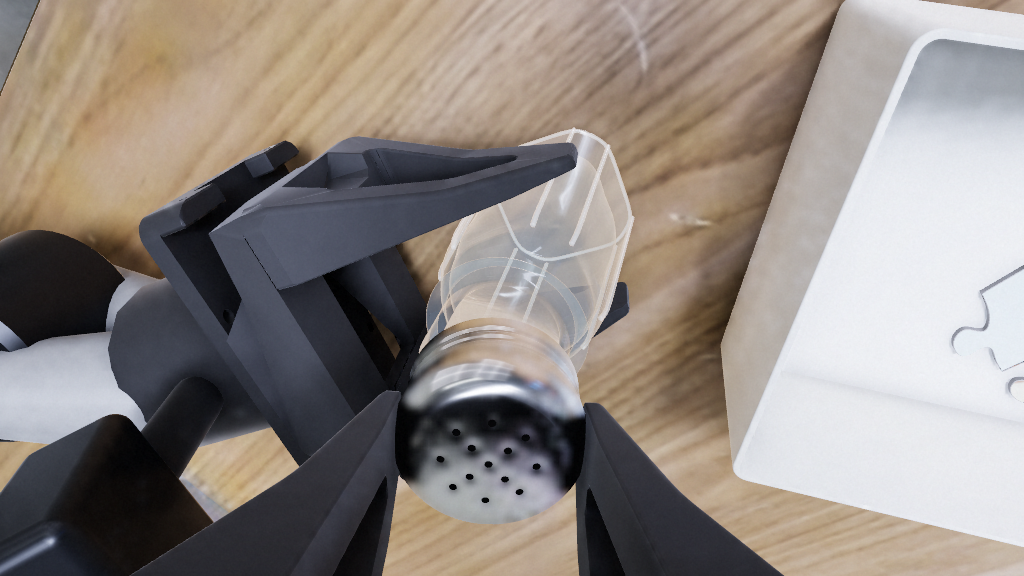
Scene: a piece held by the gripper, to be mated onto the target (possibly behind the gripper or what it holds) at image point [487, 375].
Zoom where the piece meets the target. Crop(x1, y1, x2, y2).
crop(390, 270, 650, 530)
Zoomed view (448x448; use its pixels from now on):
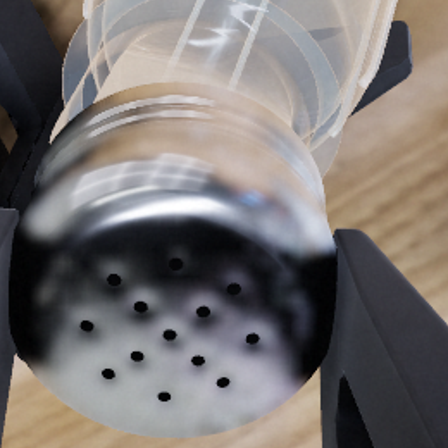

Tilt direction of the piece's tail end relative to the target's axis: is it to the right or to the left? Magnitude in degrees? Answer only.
Right, 10°

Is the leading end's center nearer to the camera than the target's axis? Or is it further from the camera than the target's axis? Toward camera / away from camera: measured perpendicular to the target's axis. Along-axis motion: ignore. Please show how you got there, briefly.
Leading end at [178, 211], target at [168, 182]
Gap along the axis ≈ 5.0 mm
Pushed straight on, it lands at [189, 184]
Its miss has a component of 5.7 px nearer to the camera
Scale that way ≈ 6.46 px/mm
Offset = 5.7 / 6.46 = 0.9 mm
So: Nearer

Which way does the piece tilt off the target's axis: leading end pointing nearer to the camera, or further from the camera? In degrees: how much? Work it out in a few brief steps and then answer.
Leading end at [178, 211]
20 mm back along its center line: [170, 327]
If it were straight, that would be at [128, 341]
The difference has a component of 24.3 px nearer to the camera
At about 7.02 px/mm, that's 24.3 / 7.02 = 3.5 mm
Its tail end leans asin(3.5 / 20) = 10° that way, so its leading end points further from the camera
So: Further, 10°

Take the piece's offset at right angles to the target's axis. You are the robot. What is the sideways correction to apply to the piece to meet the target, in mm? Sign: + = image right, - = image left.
-2.3 mm

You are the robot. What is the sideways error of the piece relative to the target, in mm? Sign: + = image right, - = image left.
+2.3 mm

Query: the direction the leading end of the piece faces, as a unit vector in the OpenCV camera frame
[0.01, -0.41, 0.91]

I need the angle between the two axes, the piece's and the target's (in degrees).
14°
